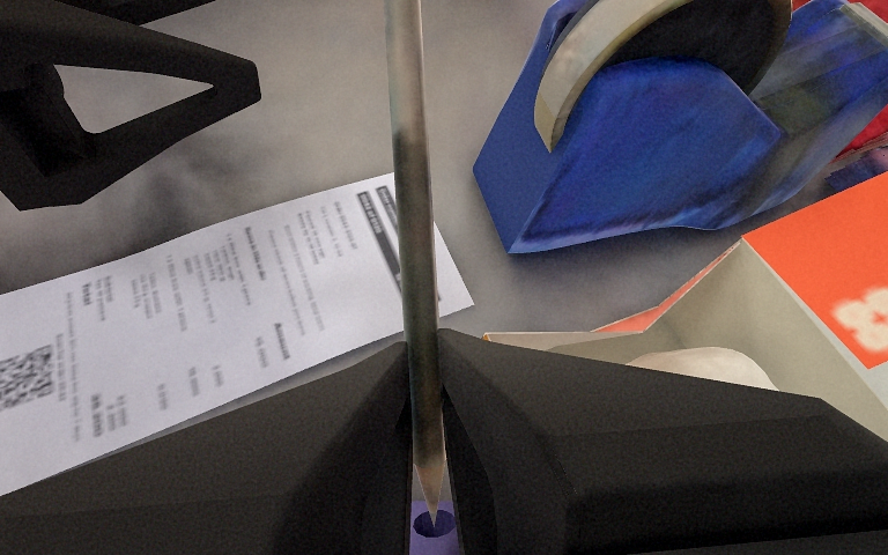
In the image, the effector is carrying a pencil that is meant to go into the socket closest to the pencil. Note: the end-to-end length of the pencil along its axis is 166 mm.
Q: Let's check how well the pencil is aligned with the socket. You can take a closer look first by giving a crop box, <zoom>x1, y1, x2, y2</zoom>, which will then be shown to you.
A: <zoom>330, 375, 510, 555</zoom>
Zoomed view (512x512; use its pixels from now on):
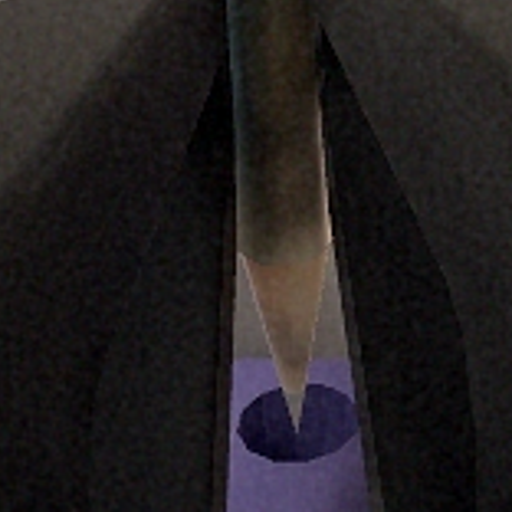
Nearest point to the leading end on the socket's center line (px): (297, 408)

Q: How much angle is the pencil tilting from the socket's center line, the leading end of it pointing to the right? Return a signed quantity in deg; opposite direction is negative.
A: -0.4
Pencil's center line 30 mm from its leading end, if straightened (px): (272, 78)
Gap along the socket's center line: 0.001 m

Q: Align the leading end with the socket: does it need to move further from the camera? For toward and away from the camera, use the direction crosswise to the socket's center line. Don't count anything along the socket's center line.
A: Yes

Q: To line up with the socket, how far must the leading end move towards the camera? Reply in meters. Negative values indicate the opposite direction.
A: -0.003
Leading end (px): (296, 434)
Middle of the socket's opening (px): (298, 420)
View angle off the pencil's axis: 57.3°
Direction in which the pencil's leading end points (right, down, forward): [0.06, 1.00, 0.03]
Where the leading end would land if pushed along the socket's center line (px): (297, 447)
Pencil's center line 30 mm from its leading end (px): (274, 75)
